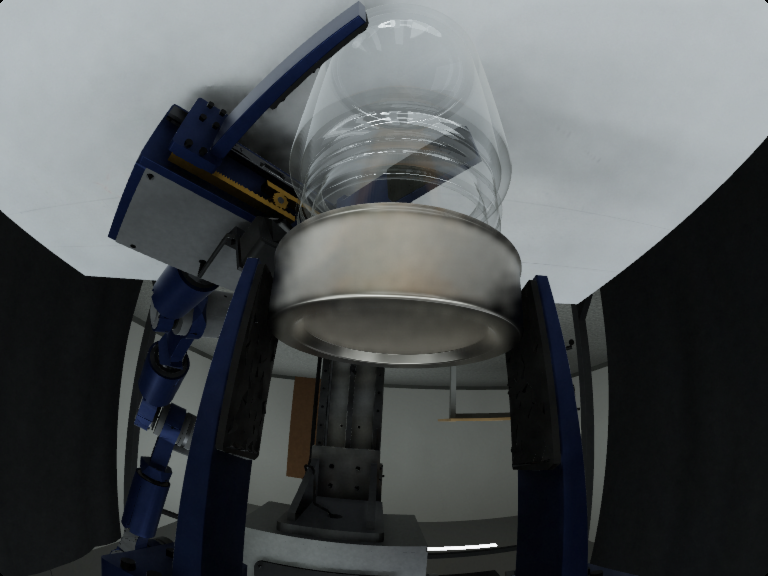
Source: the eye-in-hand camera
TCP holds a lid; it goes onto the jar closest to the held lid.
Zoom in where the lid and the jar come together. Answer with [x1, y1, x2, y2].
[140, 50, 570, 480]
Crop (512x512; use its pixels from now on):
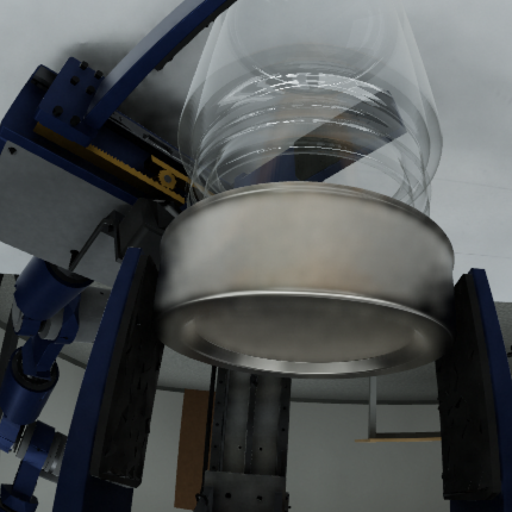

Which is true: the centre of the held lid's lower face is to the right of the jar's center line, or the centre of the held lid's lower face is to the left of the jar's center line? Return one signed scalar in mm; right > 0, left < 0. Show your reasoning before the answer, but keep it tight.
Leading end at (306, 272), jar at (307, 229)
Gap along the axis ≈ 9.1 mm
Pushed straight on, it lands at (307, 241)
Its miss has a component of 1.1 px right
Scale that way ≈ 3.9 px/mm
Offset = 1.1 / 3.9 = 0.3 mm
So: 0.3

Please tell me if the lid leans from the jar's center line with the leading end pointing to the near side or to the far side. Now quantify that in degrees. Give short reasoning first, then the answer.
If it were straight, the lid would be seen about 65° from end-on
It's seen about 64° from end-on
Its back end leans 65 - 64 = 1° to the near side, so its leading end points to the far side
So: Far side, 1°

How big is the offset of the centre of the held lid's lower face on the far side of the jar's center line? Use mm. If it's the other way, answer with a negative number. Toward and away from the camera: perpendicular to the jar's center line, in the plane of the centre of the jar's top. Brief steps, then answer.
Leading end at (306, 272), jar at (307, 229)
Gap along the axis ≈ 9.1 mm
Pushed straight on, it lands at (307, 241)
Its miss has a component of 11.9 px to the far side
Scale that way ≈ 1.97 px/mm
Offset = 11.9 / 1.97 = 6.0 mm
So: 6.0
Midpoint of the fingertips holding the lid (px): (305, 289)
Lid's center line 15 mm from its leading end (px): (303, 329)
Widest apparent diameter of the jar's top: 242 px
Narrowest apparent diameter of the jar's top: 133 px
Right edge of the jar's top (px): (425, 235)
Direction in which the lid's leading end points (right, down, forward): [0.06, -0.91, 0.41]
